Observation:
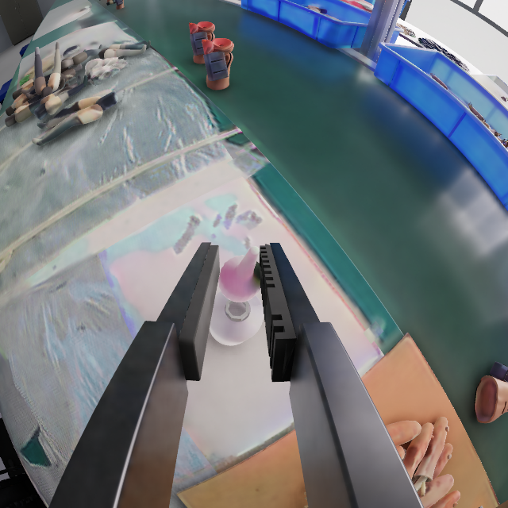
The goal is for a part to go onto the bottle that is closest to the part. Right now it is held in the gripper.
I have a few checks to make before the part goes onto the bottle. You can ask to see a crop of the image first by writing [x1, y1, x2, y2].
[140, 240, 290, 390]
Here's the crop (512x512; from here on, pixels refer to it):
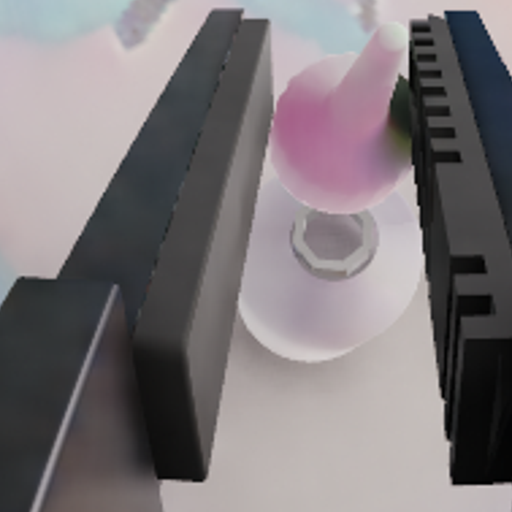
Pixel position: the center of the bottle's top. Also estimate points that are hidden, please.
(333, 231)
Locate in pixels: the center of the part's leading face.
(338, 146)
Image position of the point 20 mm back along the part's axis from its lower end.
(361, 92)
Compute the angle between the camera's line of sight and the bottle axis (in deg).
12
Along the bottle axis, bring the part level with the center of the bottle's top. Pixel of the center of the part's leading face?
(338, 214)
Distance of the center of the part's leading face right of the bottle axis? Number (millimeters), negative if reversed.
0.7
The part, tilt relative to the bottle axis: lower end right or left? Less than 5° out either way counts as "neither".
left
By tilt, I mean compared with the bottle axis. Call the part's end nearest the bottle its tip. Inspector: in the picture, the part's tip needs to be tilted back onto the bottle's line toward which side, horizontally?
Right
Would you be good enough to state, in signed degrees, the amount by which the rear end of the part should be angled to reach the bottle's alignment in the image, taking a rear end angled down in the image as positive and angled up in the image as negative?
-2°
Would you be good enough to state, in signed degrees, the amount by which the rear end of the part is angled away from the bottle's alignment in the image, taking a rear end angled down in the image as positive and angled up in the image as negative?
+2°
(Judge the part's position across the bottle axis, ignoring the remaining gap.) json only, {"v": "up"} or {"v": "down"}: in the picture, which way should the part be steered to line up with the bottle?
{"v": "down"}
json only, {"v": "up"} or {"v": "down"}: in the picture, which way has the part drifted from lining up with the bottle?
{"v": "up"}
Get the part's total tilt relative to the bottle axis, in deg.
7
